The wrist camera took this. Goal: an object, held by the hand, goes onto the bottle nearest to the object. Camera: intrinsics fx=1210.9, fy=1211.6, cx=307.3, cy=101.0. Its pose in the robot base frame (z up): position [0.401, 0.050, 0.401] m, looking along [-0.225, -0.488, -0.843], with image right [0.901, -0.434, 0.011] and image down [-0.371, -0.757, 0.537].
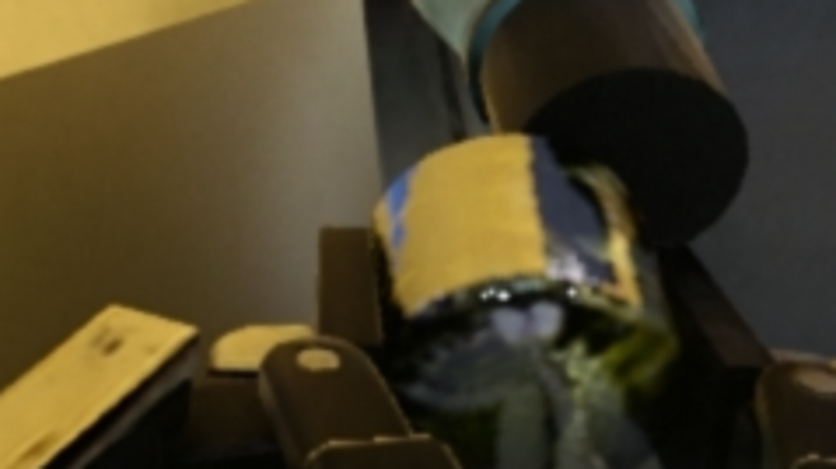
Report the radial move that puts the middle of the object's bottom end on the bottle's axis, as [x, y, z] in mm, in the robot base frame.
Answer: [19.3, 2.1, 0.0]

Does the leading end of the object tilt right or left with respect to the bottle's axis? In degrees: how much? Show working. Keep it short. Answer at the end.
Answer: Leading end at [505, 244]
30 mm back along its center line: [525, 409]
If it were straight, that would be at [542, 403]
The difference has a component of 17.8 px left
At about 8.34 px/mm, that's 17.8 / 8.34 = 2.1 mm
Its rear end leans asin(2.1 / 30) = 4° that way, so its leading end points right
=> Right, 4°

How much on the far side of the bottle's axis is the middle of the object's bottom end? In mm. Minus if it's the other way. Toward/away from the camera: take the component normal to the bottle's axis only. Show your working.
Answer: Leading end at [505, 244], bottle at [626, 171]
Gap along the axis ≈ 3.2 mm
Pushed straight on, it lands at [502, 230]
Its miss has a component of 22.5 px away from the camera
Scale that way ≈ 5.56 px/mm
Offset = 22.5 / 5.56 = 4.0 mm
=> 4.0

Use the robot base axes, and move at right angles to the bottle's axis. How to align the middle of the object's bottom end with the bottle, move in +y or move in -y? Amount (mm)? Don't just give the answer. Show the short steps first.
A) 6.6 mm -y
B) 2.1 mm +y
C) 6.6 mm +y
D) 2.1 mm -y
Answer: Move right ≈ 19.0 mm, along [0.99, -0.10, 0.00]
Move away from the camera ≈ -4.0 mm, along [-0.10, -0.99, 0.00]
y: 19.0 × -0.1 + -4.0 × -0.99 = 2.1 mm
=> B

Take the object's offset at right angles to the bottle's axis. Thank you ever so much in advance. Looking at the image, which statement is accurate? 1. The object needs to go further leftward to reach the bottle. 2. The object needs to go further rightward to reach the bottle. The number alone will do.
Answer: 2

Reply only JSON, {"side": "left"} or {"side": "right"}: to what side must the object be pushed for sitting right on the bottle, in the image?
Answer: {"side": "right"}

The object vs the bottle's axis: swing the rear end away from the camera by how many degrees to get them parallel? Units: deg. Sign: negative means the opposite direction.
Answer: 0

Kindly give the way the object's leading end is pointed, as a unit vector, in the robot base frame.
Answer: [0.07, 0.00, -1.00]

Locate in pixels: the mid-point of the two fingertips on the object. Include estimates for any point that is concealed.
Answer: [498, 294]

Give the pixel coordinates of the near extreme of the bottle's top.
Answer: [600, 73]

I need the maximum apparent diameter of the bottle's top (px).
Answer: 247 px

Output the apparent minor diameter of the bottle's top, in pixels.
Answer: 190 px

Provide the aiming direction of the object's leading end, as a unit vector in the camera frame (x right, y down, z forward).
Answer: [0.05, -0.56, 0.83]

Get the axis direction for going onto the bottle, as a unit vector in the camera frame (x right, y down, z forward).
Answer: [-0.01, -0.54, 0.84]

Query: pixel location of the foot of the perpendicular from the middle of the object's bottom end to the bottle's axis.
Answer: [632, 185]
